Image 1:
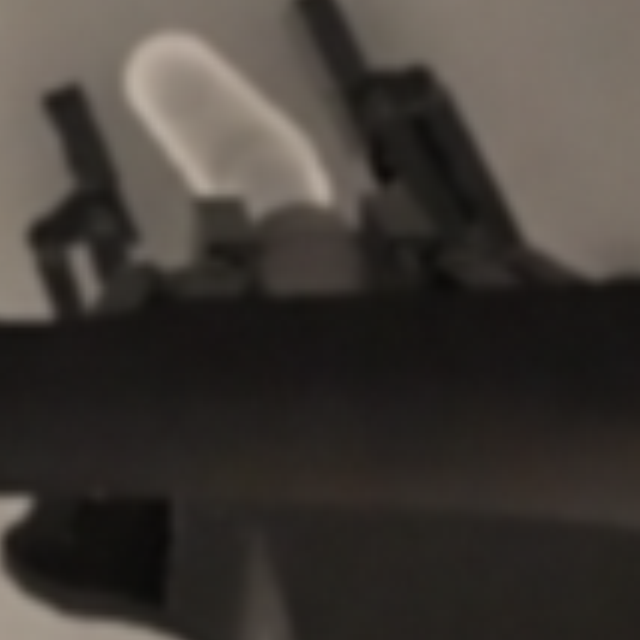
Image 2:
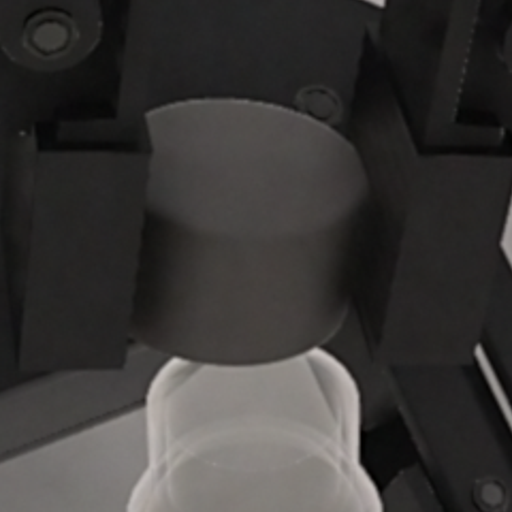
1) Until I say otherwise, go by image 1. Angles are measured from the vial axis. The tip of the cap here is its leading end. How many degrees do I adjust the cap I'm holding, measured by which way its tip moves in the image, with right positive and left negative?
-8°
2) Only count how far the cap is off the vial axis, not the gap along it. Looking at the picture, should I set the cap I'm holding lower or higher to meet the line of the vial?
higher
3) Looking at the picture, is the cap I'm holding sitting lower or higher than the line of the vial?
lower
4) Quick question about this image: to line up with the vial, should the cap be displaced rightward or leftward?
It should be displaced leftward.
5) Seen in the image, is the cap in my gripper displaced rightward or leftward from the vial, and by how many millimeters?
Rightward, 1 mm
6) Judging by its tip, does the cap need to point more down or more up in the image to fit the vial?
down
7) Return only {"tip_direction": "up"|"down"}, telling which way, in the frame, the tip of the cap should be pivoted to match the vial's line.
{"tip_direction": "down"}
